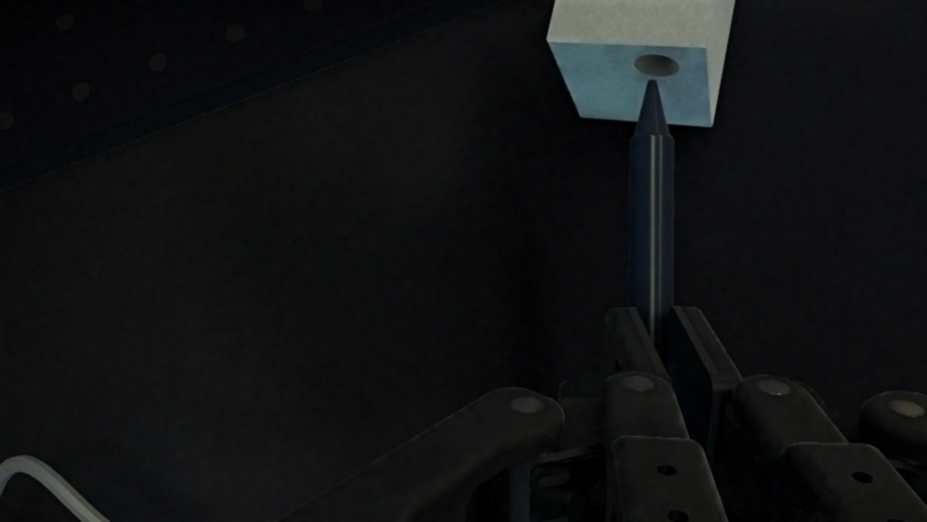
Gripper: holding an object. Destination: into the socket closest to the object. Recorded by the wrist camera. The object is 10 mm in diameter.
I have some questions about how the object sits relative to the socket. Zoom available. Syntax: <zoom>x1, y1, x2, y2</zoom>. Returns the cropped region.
<zoom>430, 0, 750, 320</zoom>
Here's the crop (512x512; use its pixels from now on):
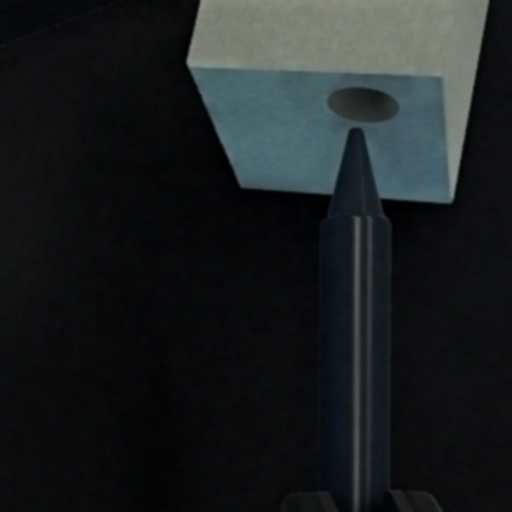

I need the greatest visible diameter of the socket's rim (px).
73

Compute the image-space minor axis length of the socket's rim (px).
34

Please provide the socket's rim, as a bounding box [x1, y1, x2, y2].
[327, 87, 399, 122]

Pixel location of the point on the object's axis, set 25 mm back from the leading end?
(354, 296)

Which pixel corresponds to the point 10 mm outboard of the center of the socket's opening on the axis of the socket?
(350, 165)

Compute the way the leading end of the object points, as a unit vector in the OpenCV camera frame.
[0.04, -0.99, 0.12]

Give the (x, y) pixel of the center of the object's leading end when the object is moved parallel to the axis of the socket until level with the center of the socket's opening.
(364, 84)

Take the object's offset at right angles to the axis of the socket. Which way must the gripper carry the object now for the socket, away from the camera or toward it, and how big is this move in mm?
Away from the camera, 6 mm.

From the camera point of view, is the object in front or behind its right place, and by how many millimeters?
In front, 6 mm

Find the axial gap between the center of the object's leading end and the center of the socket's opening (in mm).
7

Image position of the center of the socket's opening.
(362, 105)

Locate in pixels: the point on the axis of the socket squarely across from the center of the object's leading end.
(354, 148)

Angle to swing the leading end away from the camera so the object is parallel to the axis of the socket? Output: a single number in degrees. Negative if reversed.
6

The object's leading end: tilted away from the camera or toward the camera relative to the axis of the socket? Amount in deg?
6 degrees toward

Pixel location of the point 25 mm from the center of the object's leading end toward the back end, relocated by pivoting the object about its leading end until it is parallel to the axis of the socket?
(324, 288)

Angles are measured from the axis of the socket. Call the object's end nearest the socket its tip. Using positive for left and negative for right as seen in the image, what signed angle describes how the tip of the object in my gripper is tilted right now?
10°

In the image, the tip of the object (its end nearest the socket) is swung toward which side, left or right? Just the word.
left

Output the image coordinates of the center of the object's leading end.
(355, 128)
